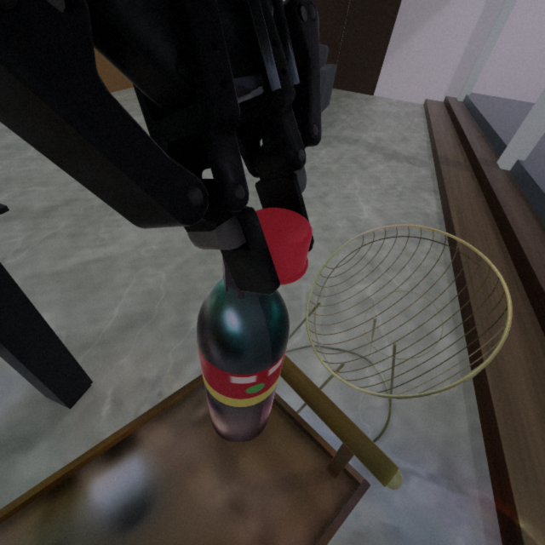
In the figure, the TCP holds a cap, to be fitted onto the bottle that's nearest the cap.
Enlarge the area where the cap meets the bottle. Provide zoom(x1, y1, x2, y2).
zoom(210, 200, 360, 350)
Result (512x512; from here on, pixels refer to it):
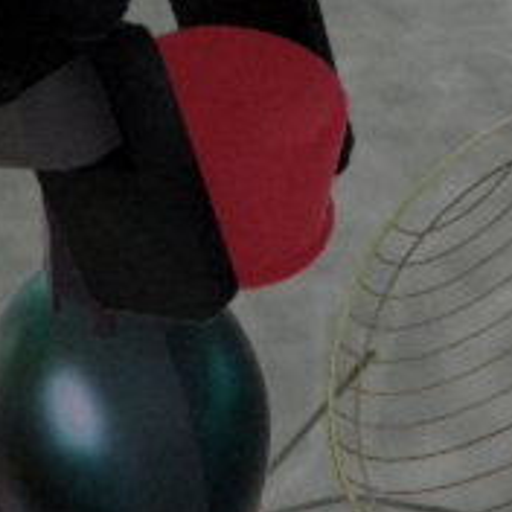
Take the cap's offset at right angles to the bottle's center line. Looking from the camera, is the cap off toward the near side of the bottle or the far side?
Near side
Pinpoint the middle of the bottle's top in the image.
(124, 200)
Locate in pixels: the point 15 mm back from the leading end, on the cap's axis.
(228, 122)
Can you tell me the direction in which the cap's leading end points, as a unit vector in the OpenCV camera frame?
[-0.09, 0.71, 0.70]
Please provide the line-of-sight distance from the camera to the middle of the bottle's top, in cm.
14.7 cm
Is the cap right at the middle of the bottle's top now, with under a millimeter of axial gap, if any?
No
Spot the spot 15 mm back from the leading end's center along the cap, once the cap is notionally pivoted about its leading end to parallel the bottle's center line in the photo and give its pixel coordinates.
(228, 121)
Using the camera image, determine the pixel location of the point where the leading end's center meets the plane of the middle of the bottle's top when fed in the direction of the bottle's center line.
(212, 246)
